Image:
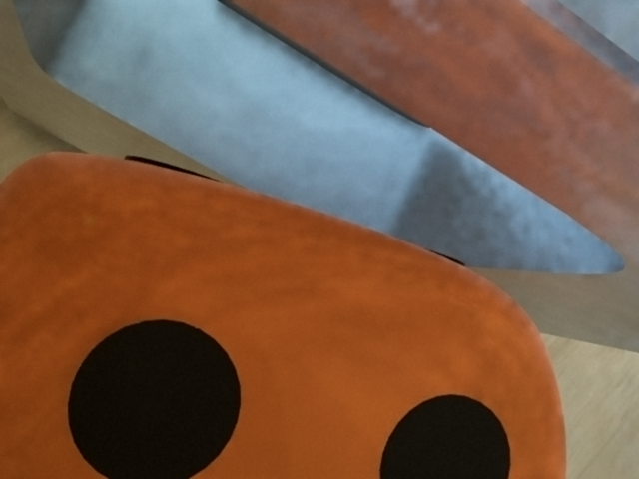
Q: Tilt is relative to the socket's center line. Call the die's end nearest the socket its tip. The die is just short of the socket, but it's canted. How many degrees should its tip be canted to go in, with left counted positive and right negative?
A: -9.8°
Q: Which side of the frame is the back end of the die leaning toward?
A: Right
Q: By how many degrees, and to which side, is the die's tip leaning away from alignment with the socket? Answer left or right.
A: 9.8 degrees, left
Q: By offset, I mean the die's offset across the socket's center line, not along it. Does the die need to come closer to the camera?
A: Yes.
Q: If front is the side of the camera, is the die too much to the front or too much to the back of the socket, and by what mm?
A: Too much to the back, 5 mm.
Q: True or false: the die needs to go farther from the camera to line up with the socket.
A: False
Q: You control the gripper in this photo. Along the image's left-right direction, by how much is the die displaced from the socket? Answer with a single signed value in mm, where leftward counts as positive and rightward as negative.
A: -6 mm
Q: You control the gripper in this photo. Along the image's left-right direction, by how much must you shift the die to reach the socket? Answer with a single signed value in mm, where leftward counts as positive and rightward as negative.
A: +6 mm
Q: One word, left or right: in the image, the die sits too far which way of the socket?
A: right
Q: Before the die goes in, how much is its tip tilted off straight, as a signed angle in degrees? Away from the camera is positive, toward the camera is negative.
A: -3.7°
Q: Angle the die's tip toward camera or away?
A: away
